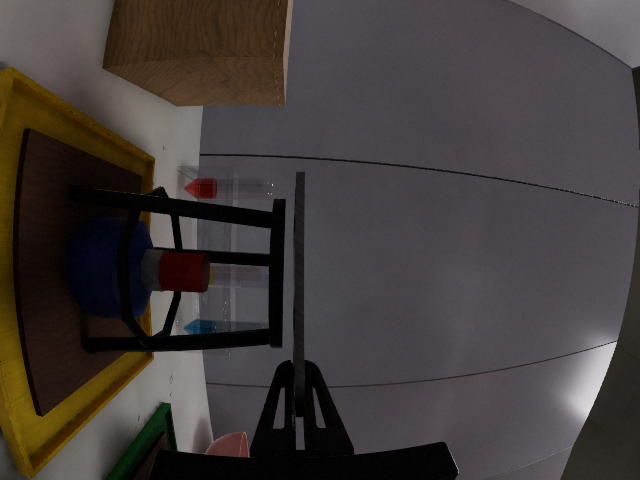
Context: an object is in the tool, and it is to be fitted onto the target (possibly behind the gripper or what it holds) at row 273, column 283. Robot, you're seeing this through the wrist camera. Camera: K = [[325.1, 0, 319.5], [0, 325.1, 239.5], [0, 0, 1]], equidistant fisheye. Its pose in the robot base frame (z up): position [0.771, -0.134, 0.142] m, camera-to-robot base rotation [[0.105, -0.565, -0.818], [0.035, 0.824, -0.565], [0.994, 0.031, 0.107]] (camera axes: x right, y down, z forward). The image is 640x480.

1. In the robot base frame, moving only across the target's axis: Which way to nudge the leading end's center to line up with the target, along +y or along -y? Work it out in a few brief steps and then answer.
Move down in the image ≈ -15.2 mm, along [-0.45, 0.90, 0.00]
Move farther from the camera ≈ -17.7 mm, along [-0.90, -0.45, 0.00]
y: -15.2 × 0.9 + -17.7 × -0.45 = -5.7 mm
Final answer: -y
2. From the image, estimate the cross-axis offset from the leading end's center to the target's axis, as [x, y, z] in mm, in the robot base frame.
[22.6, -5.8, 0.0]
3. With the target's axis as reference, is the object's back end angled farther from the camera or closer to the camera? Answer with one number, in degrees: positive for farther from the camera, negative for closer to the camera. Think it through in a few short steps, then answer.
If it were straight, the object would be seen about 92° from end-on
It's seen about 91° from end-on
Its back end leans 92 - 91 = 1° closer to the camera, so its leading end points farther from the camera
Final answer: -1
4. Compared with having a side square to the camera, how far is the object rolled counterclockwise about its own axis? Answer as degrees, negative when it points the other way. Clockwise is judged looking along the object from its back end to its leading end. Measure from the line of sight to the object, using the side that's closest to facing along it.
-2
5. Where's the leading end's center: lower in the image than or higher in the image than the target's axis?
Lower
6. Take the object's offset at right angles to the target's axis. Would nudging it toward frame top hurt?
No
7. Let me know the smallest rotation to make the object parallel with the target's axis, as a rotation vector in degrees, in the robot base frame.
[0, -1, 0]
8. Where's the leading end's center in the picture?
(293, 296)
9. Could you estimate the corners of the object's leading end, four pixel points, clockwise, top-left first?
(296, 171), (295, 417), (293, 370), (293, 228)
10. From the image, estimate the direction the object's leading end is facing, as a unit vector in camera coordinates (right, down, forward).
[-1.00, -0.01, -0.09]
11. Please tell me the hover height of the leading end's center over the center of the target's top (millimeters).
7.1
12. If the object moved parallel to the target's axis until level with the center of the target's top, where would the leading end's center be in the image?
(283, 296)
